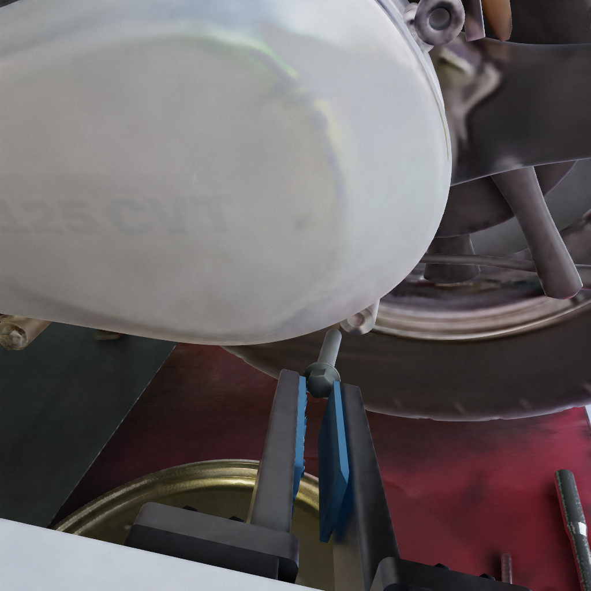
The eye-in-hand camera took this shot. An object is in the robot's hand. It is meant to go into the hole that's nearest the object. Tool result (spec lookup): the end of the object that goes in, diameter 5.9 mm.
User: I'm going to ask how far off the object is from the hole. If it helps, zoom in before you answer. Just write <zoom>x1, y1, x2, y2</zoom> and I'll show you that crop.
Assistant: <zoom>280, 260, 420, 400</zoom>
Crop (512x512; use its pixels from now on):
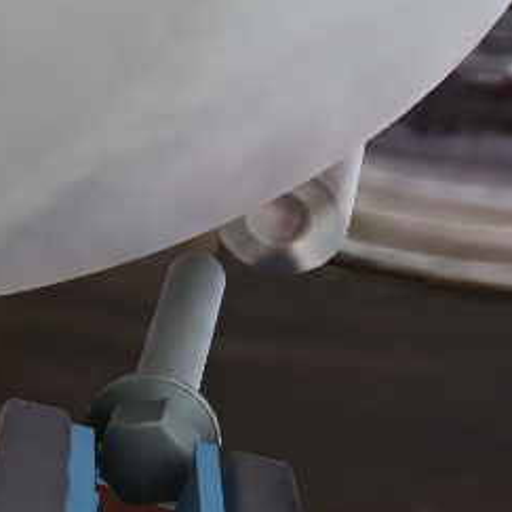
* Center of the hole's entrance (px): (279, 220)
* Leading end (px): (197, 274)
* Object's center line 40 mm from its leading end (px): (143, 465)
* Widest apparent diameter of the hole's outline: 59 px
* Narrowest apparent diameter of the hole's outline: 49 px
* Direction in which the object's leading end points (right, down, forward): [0.18, -0.35, 0.92]
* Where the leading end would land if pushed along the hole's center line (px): (220, 190)

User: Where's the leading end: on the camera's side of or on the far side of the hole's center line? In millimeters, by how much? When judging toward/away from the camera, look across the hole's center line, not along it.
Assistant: Camera's side, 1.9 mm

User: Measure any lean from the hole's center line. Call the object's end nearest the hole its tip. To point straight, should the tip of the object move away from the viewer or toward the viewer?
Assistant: toward

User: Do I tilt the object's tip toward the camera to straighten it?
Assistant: Yes.

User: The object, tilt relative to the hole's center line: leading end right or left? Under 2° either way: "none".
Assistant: none
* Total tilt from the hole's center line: 9°
